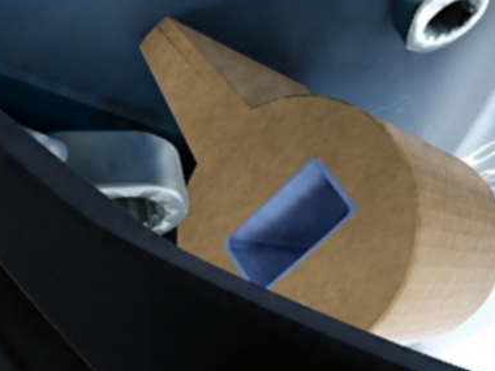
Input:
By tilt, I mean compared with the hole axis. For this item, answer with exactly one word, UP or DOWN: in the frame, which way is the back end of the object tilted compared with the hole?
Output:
UP

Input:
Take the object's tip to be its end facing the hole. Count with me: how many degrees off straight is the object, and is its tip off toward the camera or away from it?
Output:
8 degrees, toward the camera.

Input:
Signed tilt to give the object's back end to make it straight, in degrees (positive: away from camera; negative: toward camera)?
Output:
-8°

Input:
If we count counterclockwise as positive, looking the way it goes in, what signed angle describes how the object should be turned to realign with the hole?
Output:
14°

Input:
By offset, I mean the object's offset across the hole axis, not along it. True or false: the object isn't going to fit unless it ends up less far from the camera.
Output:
True

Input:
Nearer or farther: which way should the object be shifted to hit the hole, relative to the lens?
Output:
Nearer

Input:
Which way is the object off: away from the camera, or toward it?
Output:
away
